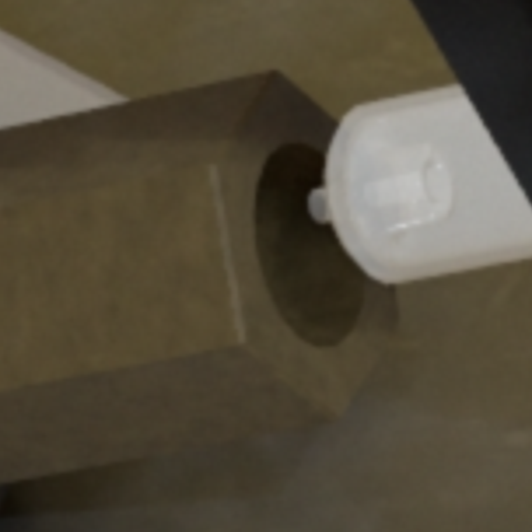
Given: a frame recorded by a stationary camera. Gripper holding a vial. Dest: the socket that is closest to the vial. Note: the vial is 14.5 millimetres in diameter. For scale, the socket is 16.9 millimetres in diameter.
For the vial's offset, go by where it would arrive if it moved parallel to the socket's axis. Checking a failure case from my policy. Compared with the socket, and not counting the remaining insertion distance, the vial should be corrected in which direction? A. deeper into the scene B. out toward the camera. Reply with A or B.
A
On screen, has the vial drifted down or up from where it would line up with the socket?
Up
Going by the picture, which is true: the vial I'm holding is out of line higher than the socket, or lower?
higher
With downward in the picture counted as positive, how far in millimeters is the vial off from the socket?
-2.9 mm
